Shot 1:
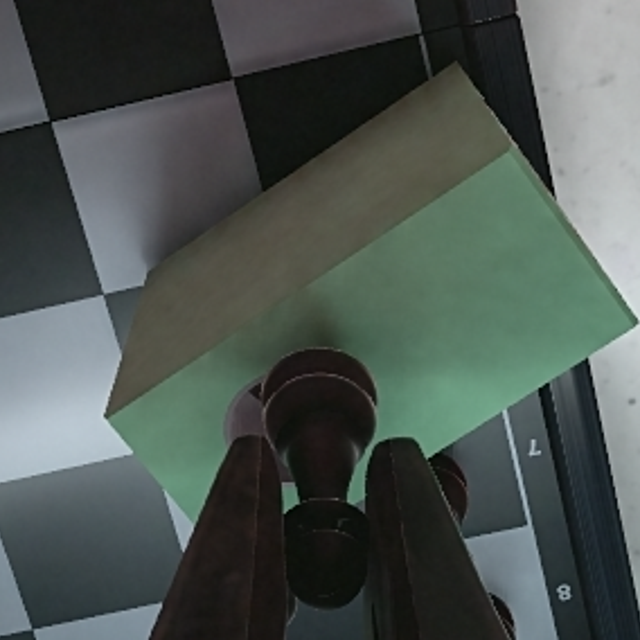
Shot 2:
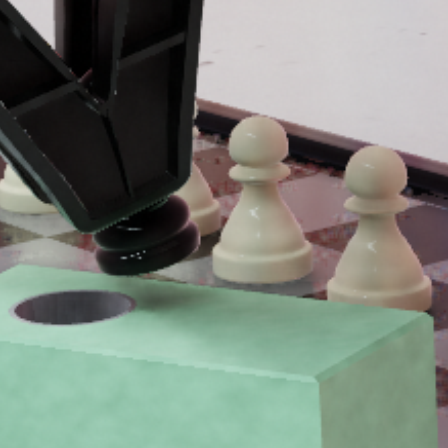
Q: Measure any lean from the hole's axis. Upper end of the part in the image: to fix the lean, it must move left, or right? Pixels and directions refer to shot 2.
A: right
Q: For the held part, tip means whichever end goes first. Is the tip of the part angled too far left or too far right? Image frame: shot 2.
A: Too far right
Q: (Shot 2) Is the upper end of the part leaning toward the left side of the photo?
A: Yes
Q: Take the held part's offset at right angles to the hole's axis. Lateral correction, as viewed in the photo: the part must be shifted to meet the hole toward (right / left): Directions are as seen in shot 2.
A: Left
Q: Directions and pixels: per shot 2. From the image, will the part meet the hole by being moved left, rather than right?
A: Yes
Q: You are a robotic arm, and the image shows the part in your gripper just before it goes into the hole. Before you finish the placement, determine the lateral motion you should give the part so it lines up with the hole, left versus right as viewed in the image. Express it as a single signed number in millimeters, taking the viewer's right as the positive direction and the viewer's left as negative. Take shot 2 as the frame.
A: -9.2 mm
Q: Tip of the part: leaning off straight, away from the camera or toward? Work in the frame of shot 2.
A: Away
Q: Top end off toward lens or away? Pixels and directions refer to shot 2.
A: toward
